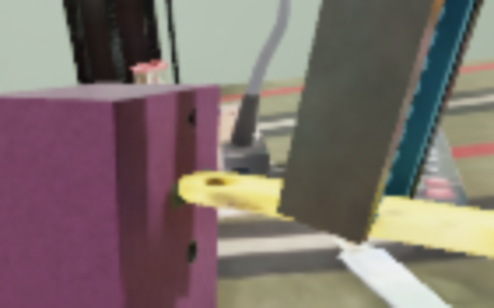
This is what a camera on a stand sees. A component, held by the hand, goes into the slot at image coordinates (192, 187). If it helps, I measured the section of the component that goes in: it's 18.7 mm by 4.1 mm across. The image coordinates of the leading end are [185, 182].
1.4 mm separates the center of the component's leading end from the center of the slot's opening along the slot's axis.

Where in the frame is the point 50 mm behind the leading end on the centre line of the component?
[395, 216]
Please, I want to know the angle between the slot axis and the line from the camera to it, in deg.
65°
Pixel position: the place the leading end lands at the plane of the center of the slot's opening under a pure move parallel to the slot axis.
[180, 182]
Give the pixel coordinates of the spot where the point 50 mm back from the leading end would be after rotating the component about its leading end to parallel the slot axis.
[401, 208]
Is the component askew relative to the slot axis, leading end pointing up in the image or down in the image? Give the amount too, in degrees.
up, 2°
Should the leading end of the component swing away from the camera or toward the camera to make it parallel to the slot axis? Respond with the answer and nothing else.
toward
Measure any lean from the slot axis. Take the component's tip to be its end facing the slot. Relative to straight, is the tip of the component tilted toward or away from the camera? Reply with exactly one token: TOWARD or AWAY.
AWAY
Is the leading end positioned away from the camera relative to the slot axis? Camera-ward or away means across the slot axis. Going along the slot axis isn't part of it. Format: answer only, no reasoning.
no
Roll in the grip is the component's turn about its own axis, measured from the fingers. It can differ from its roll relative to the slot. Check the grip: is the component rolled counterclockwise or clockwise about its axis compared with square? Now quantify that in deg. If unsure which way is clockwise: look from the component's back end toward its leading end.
counterclockwise, 1°
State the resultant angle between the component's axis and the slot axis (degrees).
8°
